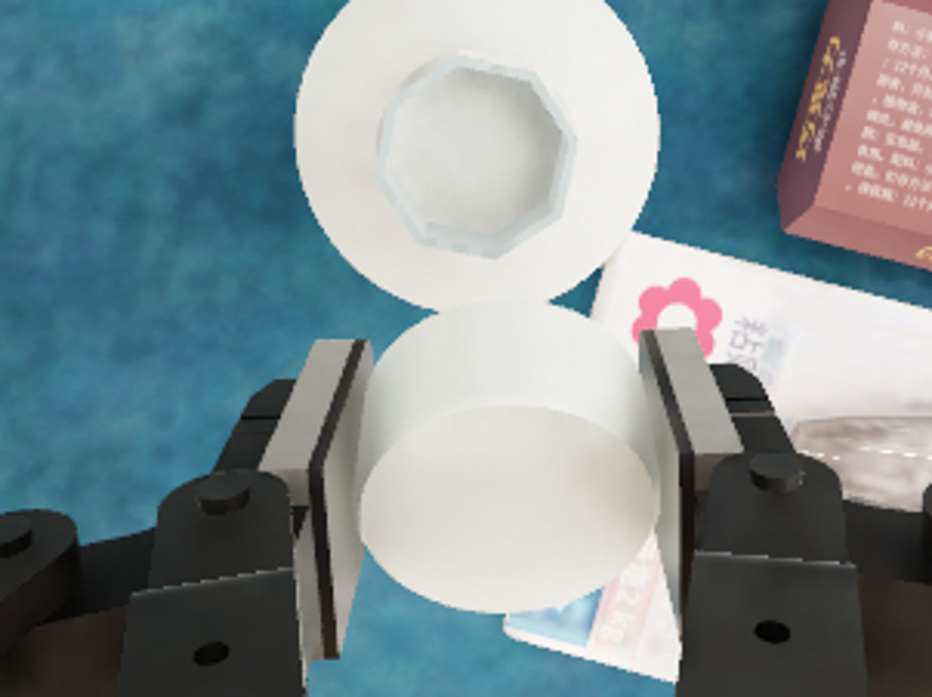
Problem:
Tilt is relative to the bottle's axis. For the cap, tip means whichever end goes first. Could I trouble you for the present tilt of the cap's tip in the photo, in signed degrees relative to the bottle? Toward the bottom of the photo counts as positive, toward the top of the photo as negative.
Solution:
-25.1°
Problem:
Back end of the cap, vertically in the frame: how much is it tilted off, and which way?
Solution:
25.1°, down
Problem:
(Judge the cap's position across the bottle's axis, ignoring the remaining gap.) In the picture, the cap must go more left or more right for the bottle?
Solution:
More left
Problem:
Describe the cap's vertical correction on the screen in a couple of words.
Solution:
Move it up
